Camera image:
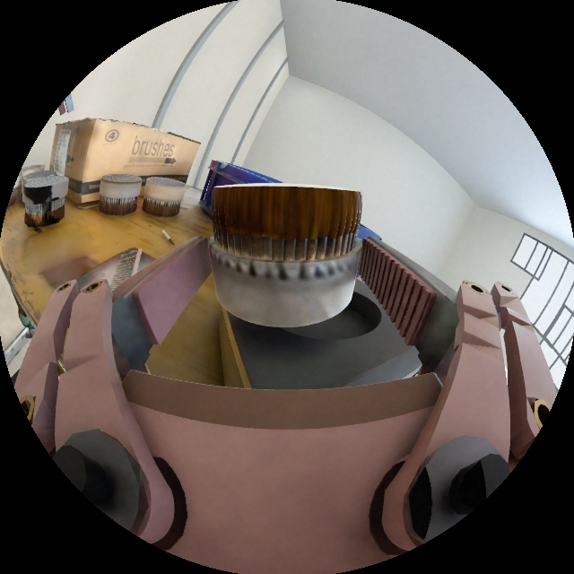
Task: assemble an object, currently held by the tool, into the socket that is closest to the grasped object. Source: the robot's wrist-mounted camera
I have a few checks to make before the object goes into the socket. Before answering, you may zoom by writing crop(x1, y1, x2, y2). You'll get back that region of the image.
crop(80, 110, 430, 460)
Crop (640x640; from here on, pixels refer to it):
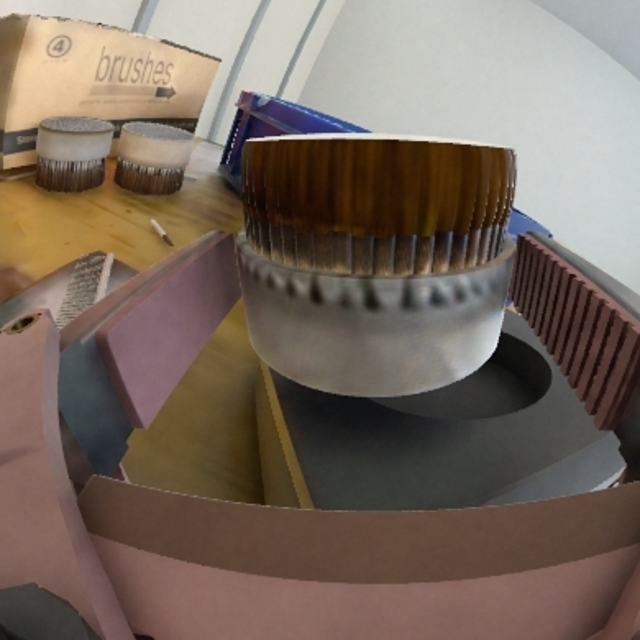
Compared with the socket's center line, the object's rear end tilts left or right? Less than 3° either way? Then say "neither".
neither
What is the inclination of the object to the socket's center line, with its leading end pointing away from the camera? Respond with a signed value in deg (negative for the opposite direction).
10
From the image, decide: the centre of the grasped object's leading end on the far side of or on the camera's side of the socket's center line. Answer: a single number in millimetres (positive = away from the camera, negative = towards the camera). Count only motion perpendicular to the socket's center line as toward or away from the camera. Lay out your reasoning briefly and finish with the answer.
Leading end at [373, 314], socket at [443, 355]
Gap along the axis ≈ 19.7 mm
Pushed straight in, it lands at [372, 368]
Its miss has a component of 18.2 px towards the camera
Scale that way ≈ 1.22 px/mm
Offset = 18.2 / 1.22 = 14.9 mm
Final answer: -14.9
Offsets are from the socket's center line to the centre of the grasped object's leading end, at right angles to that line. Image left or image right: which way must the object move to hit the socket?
Image right
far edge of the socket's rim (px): [439, 318]
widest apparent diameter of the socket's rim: 220 px
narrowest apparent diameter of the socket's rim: 99 px
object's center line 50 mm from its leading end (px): [378, 158]
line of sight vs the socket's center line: 65°
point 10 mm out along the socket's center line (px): [446, 331]
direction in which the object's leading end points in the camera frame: [-0.03, 0.86, 0.51]
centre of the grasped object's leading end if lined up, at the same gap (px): [448, 306]
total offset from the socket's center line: 29.8 mm
